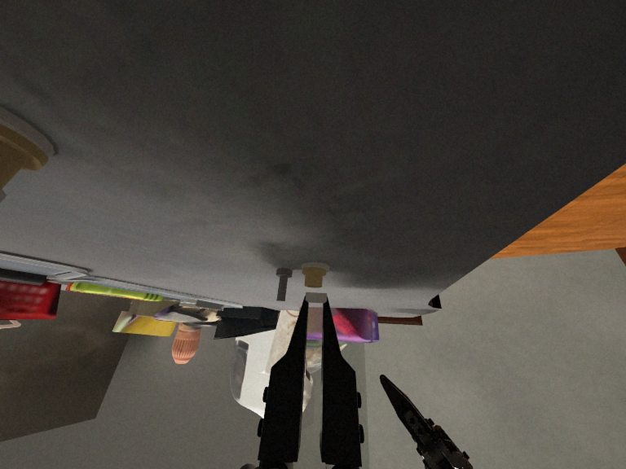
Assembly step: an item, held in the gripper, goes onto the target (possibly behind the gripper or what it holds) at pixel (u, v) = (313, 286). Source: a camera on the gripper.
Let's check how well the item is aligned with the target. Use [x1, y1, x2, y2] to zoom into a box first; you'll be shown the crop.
[270, 240, 370, 340]
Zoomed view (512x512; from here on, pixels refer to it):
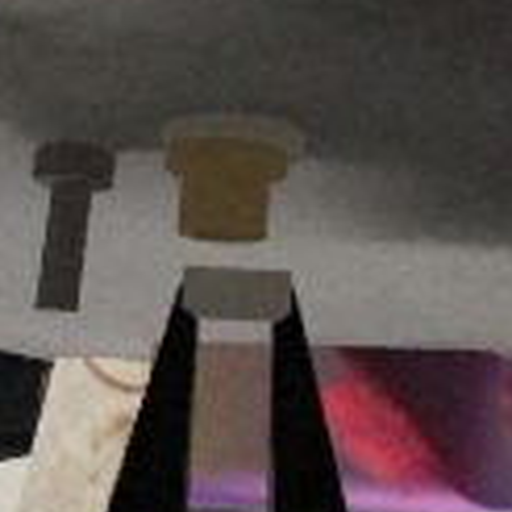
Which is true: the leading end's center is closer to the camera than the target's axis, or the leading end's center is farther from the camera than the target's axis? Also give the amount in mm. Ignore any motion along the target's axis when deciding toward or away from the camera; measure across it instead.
Hard to tell from this view: somewhere between 7.0 mm closer and 4.0 mm farther. I'd look again from closer, or from another side.
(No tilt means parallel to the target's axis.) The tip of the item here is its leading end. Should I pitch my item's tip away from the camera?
Yes.
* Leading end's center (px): (237,269)
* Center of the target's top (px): (222,235)
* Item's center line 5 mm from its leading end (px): (235,318)
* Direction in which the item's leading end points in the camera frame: [0.05, -0.95, 0.30]
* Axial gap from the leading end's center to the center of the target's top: 3.5 mm
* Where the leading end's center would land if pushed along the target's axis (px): (239,236)
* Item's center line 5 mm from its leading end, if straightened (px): (235,318)
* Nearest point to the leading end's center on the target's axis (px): (220,268)
